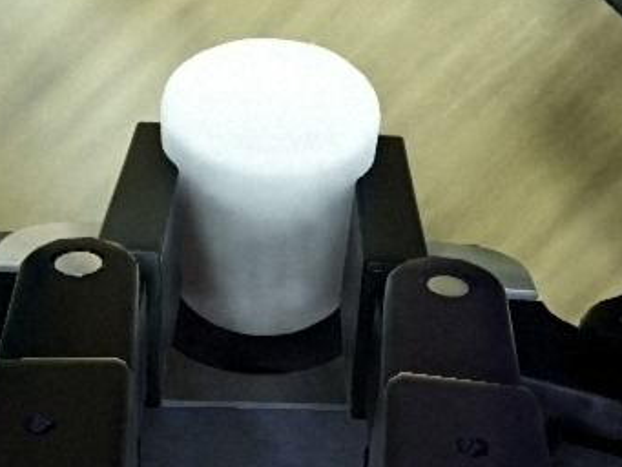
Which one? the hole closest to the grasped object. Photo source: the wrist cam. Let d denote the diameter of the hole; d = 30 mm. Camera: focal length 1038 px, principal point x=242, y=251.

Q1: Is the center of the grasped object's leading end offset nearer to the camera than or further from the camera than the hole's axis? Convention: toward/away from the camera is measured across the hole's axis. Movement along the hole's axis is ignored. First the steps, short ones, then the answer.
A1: Leading end at x=261, y=273, hole at x=258, y=314
Gap along the axis ≈ 4.2 mm
Pushed straight in, it lands at x=260, y=298
Its miss has a component of 16.5 px further from the camera
Scale that way ≈ 3.55 px/mm
Offset = 16.5 / 3.55 = 4.6 mm
Final answer: further
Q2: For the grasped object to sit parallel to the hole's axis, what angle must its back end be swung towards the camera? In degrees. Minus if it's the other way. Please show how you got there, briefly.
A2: If it were straight, the grasped object would be seen about 60° from end-on
It's seen about 44° from end-on
Its back end leans 60 - 44 = 16° nearer to the camera, so its leading end points further from the camera
Final answer: -16
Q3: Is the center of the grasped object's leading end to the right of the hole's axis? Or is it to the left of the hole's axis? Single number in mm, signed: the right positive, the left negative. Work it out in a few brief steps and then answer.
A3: Leading end at x=261, y=273, hole at x=258, y=314
Gap along the axis ≈ 4.2 mm
Pushed straight in, it lands at x=260, y=298
Its miss has a component of 1.4 px to the right
Scale that way ≈ 6.8 px/mm
Offset = 1.4 / 6.8 = 0.2 mm
Final answer: 0.2
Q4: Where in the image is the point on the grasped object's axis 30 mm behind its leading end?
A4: x=270, y=108
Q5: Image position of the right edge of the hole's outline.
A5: x=361, y=319
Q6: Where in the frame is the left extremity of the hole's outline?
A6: x=154, y=309
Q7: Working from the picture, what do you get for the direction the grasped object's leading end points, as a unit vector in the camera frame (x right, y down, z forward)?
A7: [-0.02, 0.71, 0.70]
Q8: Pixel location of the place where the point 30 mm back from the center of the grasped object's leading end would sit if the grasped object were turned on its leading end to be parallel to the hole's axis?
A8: x=271, y=78
